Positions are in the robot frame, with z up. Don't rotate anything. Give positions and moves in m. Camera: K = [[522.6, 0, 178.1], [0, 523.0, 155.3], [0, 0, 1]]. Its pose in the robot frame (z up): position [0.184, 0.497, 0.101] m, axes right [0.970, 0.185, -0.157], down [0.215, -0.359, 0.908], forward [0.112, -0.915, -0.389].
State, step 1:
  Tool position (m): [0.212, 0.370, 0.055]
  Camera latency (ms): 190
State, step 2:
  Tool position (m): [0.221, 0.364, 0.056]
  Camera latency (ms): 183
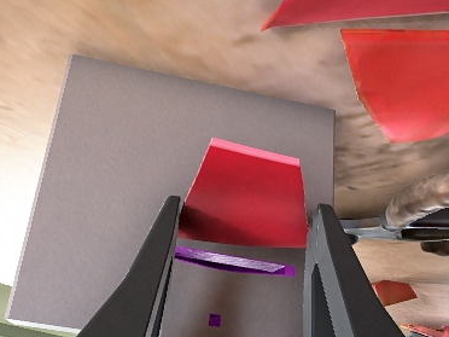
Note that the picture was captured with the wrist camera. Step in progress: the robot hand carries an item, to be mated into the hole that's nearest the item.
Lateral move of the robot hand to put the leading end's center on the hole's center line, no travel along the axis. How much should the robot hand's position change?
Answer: [-0.002, 0.000, 0.004]
